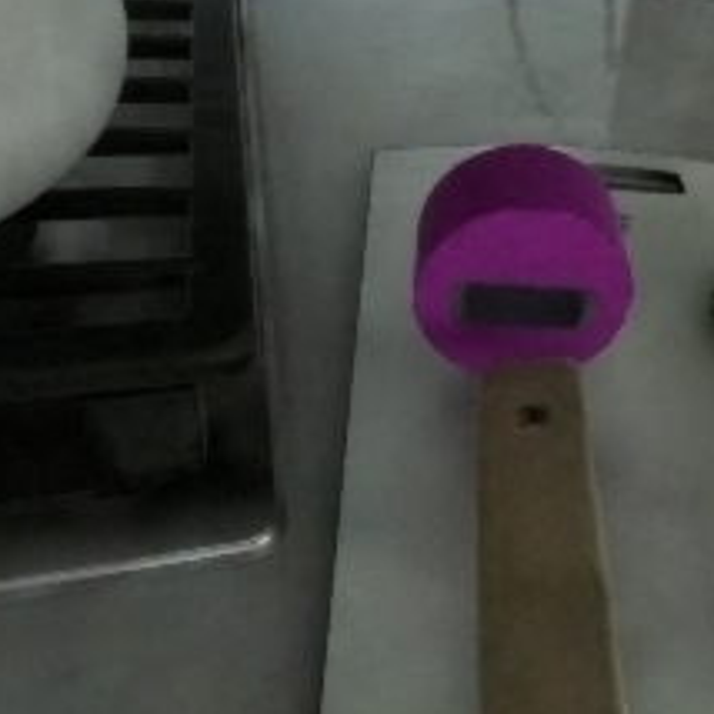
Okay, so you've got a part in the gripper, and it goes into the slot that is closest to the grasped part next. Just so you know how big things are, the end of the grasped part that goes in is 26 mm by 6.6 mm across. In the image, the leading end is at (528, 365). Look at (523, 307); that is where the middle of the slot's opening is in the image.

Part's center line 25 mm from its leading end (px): (533, 443)
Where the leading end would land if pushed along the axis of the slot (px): (526, 328)
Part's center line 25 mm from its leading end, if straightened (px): (534, 444)
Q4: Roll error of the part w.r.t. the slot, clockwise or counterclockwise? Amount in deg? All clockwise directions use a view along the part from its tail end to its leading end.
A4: 13° counterclockwise
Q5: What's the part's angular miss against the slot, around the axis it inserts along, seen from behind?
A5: 13 degrees counterclockwise
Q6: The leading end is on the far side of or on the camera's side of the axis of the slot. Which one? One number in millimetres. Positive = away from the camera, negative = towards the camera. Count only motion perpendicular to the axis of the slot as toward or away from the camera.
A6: +7.4
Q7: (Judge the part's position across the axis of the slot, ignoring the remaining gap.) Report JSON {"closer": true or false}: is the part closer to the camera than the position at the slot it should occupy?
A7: {"closer": false}
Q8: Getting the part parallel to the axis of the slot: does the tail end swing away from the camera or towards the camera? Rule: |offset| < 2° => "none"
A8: none
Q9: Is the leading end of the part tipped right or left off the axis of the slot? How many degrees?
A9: 0°
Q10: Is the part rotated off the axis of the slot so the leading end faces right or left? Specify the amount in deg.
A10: 0°
